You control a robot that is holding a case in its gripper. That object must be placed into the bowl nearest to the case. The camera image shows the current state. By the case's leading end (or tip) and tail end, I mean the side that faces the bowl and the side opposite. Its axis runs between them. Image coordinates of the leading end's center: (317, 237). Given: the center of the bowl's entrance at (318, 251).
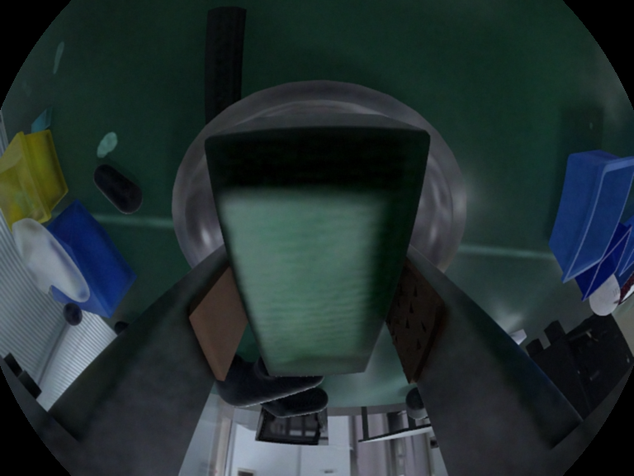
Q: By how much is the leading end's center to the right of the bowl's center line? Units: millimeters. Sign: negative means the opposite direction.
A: -0.6
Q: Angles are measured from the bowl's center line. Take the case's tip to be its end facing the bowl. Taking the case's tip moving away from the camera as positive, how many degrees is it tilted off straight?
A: 3.7°
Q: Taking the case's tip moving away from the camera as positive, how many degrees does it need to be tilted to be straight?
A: -3.7°
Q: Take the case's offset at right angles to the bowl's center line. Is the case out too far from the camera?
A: No
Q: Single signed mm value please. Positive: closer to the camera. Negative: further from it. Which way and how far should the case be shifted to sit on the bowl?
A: -32.7
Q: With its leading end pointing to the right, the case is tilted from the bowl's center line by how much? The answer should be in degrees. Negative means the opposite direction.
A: -0.3
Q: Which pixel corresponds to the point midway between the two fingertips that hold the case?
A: (317, 264)
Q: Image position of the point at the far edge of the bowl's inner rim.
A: (317, 326)
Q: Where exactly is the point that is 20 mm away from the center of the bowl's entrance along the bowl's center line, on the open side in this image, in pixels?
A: (318, 275)
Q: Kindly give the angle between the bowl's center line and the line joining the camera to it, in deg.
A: 40.7°
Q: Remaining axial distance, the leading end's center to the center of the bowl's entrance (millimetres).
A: 28.2 mm
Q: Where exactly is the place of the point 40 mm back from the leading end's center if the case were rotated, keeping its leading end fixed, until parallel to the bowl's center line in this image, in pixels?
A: (315, 315)
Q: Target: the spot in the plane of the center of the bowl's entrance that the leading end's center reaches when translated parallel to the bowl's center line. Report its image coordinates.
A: (318, 204)
